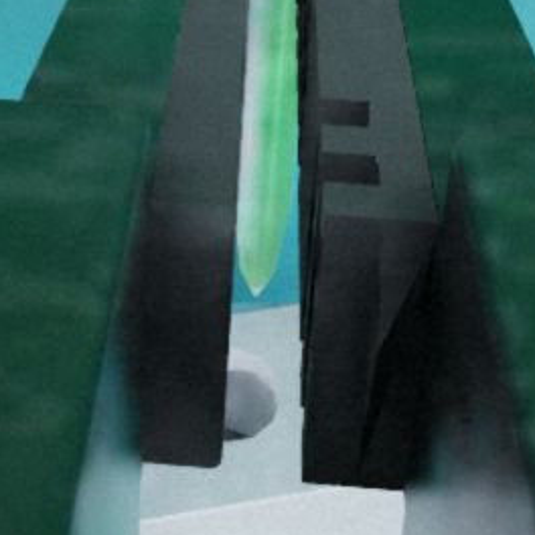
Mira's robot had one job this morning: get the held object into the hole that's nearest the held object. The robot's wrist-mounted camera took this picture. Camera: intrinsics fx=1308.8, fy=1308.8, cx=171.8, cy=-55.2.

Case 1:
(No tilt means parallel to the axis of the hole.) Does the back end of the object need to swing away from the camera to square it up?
No
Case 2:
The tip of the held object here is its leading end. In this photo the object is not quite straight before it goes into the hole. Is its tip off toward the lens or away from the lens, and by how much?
Toward the lens, 17°
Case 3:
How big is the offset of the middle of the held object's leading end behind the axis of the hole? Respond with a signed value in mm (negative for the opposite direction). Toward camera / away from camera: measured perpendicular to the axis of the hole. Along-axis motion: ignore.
0
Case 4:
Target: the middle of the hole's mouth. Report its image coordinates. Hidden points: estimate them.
[229, 393]
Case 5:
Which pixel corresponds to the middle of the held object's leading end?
[255, 297]
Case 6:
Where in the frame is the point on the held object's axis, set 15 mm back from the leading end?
[265, 150]
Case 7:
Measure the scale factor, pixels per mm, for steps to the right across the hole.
10.7
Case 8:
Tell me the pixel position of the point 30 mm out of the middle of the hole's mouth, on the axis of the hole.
[243, 201]
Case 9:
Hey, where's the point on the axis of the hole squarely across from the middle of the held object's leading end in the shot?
[236, 293]
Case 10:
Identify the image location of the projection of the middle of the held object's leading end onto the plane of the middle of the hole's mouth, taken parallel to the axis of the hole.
[246, 397]
